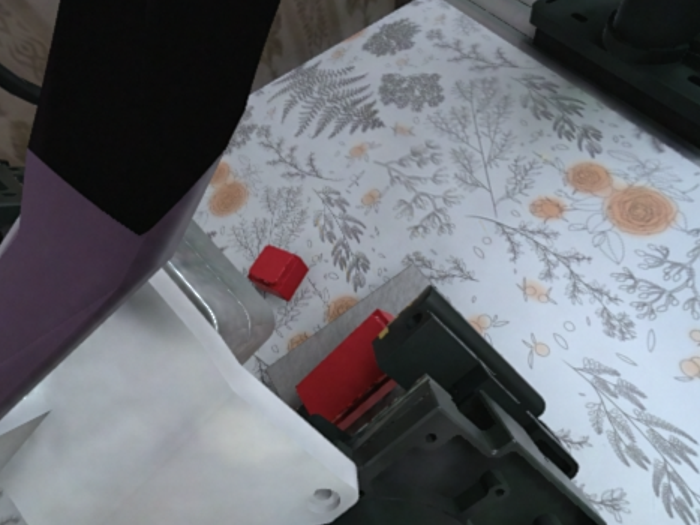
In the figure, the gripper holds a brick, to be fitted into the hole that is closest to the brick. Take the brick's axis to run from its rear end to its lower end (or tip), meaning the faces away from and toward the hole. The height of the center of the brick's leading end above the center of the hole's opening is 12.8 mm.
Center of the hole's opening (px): (371, 374)
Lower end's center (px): (366, 372)
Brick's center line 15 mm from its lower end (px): (354, 372)
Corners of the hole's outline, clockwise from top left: (313, 384), (399, 322), (432, 363), (341, 430)
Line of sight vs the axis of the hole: 16°
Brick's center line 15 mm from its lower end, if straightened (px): (361, 366)
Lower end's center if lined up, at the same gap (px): (367, 369)

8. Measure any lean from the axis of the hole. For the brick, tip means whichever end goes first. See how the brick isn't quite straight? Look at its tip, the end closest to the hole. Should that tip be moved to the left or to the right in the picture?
Left

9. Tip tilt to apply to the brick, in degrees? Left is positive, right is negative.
+14°

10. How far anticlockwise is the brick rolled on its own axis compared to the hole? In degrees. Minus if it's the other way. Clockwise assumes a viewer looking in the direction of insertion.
+1

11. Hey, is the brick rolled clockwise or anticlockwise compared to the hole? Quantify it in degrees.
1° anticlockwise

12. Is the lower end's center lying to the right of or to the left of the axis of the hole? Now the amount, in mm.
0.3 mm left

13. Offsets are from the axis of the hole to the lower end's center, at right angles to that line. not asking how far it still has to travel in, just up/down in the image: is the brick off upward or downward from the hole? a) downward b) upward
a

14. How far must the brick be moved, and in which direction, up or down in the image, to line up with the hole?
1.9 mm up

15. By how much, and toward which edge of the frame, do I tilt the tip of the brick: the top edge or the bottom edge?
11° toward the bottom edge

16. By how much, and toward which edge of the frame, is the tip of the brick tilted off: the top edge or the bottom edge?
11° toward the top edge
